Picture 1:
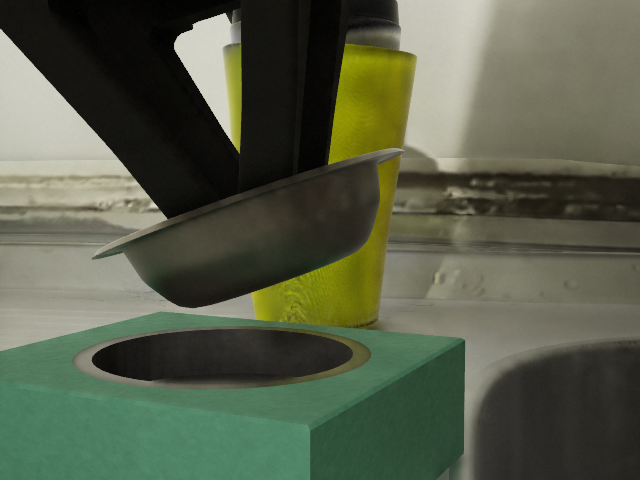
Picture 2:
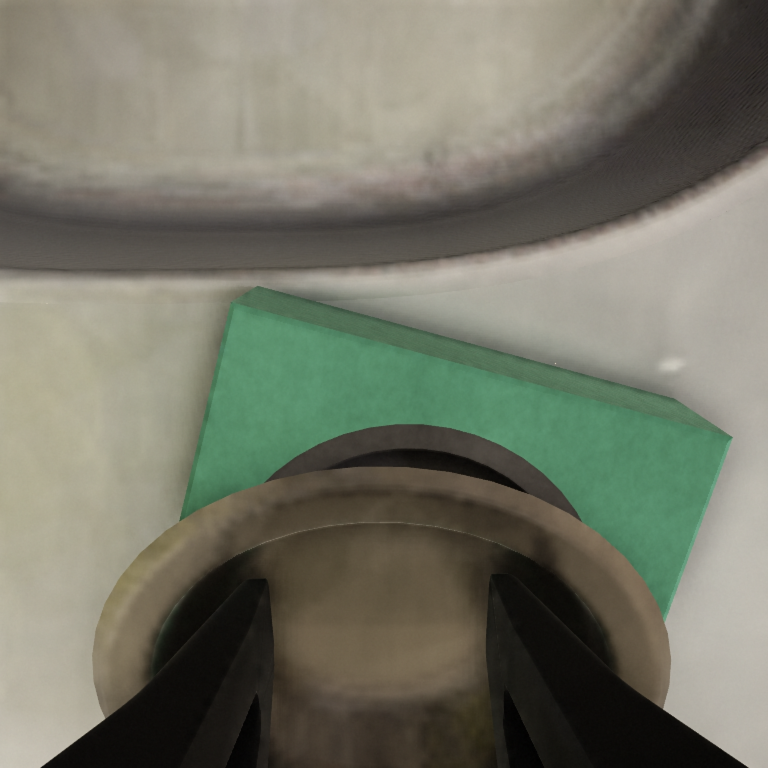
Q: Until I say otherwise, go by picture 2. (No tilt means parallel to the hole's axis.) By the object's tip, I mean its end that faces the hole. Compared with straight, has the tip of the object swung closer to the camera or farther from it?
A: closer
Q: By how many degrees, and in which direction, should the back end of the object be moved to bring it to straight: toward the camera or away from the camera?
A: 19°, toward the camera
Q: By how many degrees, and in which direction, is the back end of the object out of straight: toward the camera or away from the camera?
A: 19°, away from the camera
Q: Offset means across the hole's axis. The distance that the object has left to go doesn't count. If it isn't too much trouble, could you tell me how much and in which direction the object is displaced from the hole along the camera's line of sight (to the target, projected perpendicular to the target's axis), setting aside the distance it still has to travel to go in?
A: 10.6 mm toward the camera
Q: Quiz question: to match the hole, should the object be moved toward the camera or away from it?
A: Away from it
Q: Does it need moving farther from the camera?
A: Yes.
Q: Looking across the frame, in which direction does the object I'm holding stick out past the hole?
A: To the left.
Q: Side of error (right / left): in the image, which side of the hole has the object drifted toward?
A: Left
